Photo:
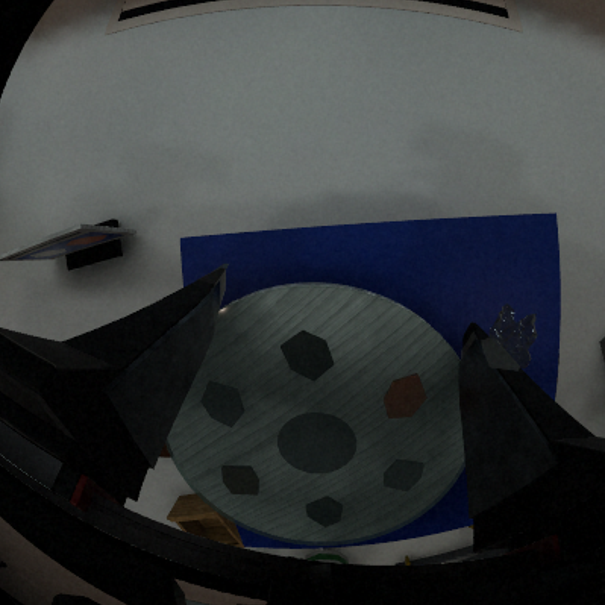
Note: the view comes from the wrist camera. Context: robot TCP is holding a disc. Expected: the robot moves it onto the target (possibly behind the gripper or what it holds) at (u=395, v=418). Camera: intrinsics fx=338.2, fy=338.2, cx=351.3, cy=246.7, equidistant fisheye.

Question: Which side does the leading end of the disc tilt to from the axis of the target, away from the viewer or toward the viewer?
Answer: Toward
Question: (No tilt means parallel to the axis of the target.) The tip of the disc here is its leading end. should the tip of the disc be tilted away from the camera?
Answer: yes
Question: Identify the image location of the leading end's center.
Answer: (317, 436)
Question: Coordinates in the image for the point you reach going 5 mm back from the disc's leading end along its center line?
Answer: (317, 443)
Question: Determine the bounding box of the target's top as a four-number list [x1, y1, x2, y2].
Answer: [178, 212, 557, 547]
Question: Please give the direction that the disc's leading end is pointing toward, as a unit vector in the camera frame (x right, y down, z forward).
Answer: [-0.07, -0.04, 1.00]
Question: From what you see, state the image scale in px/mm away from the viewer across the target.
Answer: 1.9
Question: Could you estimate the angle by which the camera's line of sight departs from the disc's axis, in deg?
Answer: 34.3°
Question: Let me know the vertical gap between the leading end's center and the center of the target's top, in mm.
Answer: 12.4 mm
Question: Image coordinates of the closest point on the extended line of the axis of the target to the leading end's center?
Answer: (400, 432)
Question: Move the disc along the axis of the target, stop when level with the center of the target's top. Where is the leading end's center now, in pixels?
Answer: (318, 421)
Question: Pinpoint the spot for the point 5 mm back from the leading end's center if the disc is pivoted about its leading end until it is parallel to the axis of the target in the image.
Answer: (317, 442)
